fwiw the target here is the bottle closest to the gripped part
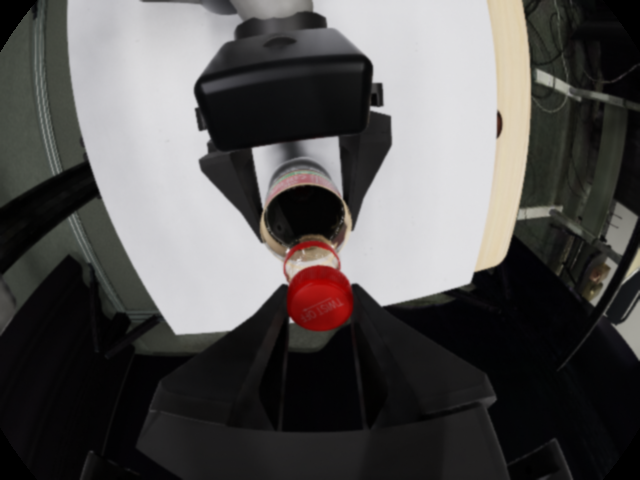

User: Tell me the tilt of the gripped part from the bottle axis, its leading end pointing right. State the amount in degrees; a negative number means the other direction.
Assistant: +4.8
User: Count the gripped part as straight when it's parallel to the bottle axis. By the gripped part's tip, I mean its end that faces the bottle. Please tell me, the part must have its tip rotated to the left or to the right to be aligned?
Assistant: To the left.
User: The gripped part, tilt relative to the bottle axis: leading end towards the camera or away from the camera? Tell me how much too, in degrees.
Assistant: away, 6.9°
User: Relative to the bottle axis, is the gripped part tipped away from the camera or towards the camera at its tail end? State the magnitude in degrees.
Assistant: towards, 6.9°
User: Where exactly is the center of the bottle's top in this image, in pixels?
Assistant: (314,283)
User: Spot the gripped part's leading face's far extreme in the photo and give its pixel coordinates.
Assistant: (323,315)
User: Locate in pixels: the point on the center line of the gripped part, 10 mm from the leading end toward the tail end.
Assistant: (320,305)
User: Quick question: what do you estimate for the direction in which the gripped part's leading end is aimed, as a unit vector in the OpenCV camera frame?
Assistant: [-0.02, -0.40, 0.92]
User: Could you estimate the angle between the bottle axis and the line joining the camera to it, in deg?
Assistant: 40.1°
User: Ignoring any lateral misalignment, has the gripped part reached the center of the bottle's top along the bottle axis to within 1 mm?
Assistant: no
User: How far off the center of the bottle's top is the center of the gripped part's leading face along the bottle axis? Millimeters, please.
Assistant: 6.6 mm
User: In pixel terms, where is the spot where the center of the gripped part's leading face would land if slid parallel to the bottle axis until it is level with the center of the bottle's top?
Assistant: (318,283)
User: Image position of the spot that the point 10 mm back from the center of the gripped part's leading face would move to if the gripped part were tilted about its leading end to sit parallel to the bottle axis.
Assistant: (322,307)
